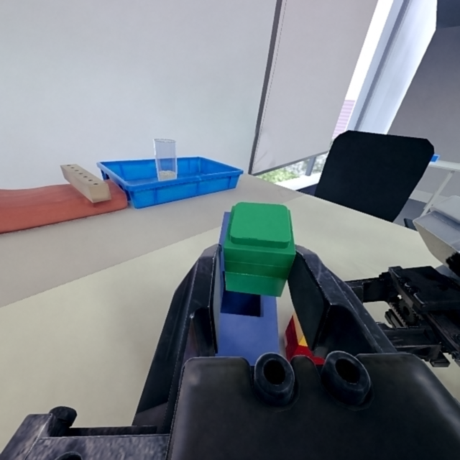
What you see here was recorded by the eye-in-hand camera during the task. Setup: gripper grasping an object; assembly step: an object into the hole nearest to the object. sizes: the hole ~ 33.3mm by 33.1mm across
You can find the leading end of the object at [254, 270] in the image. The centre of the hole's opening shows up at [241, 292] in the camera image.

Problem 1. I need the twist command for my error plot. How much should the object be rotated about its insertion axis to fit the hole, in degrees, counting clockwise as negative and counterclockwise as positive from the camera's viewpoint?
2°
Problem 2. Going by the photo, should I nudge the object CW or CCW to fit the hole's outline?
Nudge it 2° CCW.
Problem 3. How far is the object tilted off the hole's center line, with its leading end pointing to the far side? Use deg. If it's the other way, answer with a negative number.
-4
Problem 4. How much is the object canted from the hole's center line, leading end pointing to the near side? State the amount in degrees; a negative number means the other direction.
4
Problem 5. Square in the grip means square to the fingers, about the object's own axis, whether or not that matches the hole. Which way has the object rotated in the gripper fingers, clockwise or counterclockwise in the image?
Clockwise
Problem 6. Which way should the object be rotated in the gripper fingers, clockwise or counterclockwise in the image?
Counterclockwise
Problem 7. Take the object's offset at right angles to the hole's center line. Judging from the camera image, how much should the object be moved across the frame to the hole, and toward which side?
8.0 mm toward the left
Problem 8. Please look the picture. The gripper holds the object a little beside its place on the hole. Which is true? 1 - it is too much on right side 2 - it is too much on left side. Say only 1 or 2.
1
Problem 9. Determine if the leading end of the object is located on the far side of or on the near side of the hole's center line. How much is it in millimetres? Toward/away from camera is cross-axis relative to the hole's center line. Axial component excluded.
far side, 1.5 mm
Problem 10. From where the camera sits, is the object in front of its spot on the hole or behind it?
behind
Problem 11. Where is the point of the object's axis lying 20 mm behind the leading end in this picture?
[256, 250]
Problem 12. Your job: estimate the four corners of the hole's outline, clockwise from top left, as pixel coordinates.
[222, 270], [263, 274], [263, 317], [216, 312]
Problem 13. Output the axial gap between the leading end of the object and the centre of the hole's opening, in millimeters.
30.6 mm
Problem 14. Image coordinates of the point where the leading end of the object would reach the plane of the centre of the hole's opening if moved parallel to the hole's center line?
[251, 291]
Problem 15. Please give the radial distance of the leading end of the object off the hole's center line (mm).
8.1 mm
